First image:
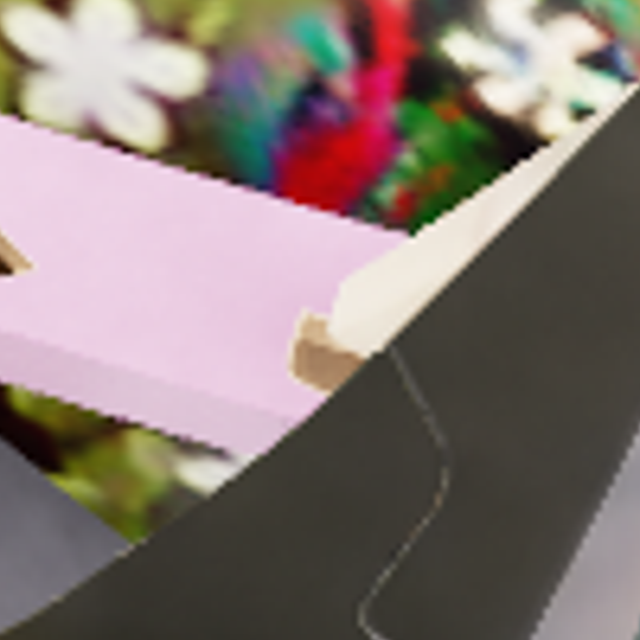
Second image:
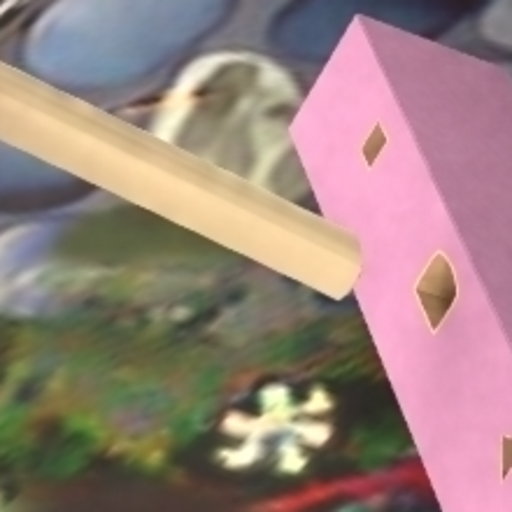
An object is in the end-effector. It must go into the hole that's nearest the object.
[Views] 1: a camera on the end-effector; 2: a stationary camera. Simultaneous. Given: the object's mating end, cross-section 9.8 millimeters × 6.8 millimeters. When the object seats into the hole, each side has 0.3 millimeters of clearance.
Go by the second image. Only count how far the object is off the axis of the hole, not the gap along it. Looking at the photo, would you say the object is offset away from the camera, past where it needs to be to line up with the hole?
Yes
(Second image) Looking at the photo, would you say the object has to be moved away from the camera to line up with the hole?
No
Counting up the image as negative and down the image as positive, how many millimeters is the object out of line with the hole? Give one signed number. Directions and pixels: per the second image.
+1 mm
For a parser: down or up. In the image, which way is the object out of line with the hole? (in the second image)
down
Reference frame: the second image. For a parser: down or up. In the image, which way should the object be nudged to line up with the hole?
up
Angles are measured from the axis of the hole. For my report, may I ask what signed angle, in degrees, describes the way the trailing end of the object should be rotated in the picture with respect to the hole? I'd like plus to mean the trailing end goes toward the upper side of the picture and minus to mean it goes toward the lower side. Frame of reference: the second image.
-7°
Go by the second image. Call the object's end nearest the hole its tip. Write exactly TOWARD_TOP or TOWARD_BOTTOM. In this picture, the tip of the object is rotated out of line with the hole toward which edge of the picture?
TOWARD_BOTTOM
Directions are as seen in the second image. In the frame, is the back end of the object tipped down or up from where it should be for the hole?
up
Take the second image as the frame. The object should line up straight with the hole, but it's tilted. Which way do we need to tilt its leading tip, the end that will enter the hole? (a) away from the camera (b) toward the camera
a
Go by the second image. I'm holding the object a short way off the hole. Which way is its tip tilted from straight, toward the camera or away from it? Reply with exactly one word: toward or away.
toward
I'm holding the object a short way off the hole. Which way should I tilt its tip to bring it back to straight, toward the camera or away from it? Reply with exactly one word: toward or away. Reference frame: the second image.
away
